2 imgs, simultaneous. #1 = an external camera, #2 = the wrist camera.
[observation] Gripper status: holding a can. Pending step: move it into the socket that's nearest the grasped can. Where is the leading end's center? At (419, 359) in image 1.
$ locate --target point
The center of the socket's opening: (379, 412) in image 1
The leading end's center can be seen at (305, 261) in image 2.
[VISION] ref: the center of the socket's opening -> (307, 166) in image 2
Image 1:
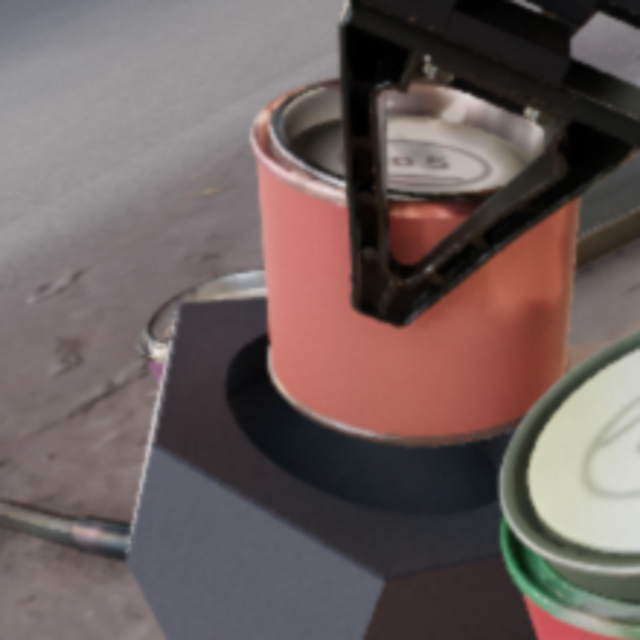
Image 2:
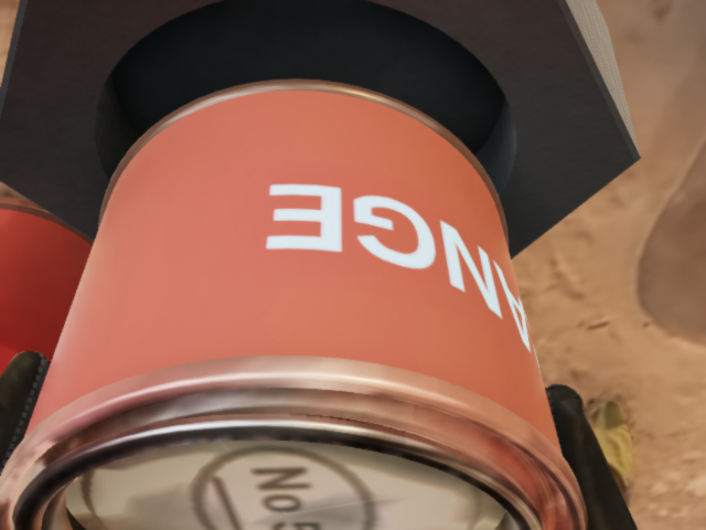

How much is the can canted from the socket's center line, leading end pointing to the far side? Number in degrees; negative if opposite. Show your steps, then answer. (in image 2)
If it were straight, the can would be seen about 57° from end-on
It's seen about 41° from end-on
Its tail end leans 57 - 41 = 16° to the near side, so its leading end points to the far side
=> 16
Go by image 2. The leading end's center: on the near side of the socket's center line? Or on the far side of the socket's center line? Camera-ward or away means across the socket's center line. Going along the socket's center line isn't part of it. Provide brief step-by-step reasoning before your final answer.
Image 2: leading end at (305, 261), socket at (307, 166)
Image 1: leading end at (419, 359), socket at (379, 412)
Let g be the gap along the axis, d the offset away from image 2's camera, and s the offset to the right in image 2
s ≈ 0.4 mm
In image 2 it looks 18.7 mm out along the axis: 0.77 g + 0.64 d = 18.7
In image 1 it looks 5.5 mm across the axis (right is positive): 0.99 d - 0.1 s = 5.5
Solving: g = 19.6 mm, d = 5.6 mm
=> far side
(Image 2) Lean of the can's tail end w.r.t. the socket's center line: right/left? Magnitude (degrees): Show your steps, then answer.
Leading end at (305, 261)
50 mm back along its center line: (291, 480)
If it were straight, that would be at (294, 516)
The difference has a component of 4.3 px left
At about 6.37 px/mm, that's 4.3 / 6.37 = 0.7 mm
Its tail end leans asin(0.7 / 50) = 1° that way, so its leading end points right
=> left, 1 degree
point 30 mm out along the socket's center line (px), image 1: (409, 322)
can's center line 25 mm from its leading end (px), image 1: (420, 277)
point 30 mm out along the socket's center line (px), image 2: (302, 291)
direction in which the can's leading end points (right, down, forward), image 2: [0.00, -0.66, 0.75]
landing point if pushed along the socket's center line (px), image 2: (308, 183)
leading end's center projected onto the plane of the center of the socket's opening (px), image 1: (398, 416)
